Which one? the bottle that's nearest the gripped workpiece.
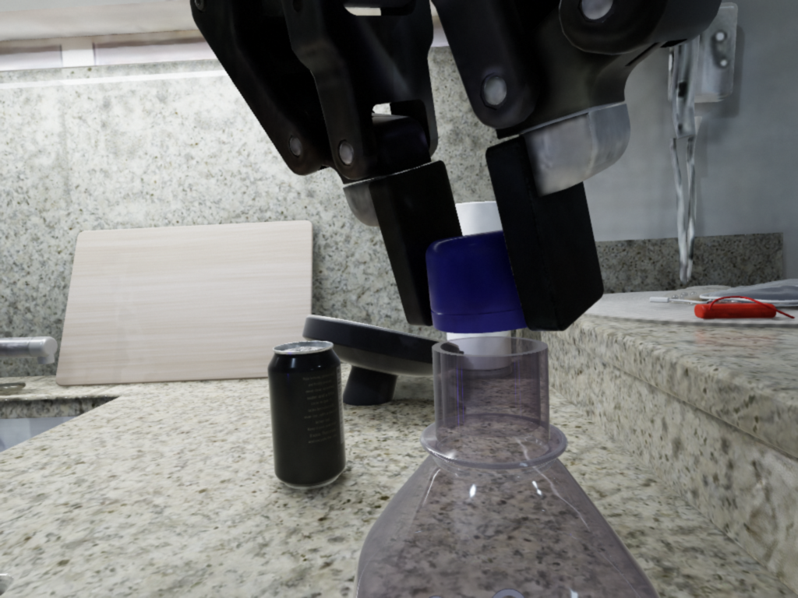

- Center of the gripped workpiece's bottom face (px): [497, 318]
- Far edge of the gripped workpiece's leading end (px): [496, 308]
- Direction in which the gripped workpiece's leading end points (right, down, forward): [0.15, 0.98, 0.12]
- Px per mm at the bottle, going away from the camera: 0.8
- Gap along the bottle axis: 5 mm
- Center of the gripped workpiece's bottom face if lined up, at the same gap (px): [487, 321]
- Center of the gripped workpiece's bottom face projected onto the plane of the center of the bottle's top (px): [498, 341]
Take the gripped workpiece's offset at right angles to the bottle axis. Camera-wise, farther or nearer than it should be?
Farther
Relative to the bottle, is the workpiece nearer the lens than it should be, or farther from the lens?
Farther
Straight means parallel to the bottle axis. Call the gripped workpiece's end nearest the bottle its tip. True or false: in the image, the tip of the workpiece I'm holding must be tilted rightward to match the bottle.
False
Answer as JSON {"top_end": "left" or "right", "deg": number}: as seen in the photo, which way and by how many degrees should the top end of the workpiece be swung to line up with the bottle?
{"top_end": "right", "deg": 5}
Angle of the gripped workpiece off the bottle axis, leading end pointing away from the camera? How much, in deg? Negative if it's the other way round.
4
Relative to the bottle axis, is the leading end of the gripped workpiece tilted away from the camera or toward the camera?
Away
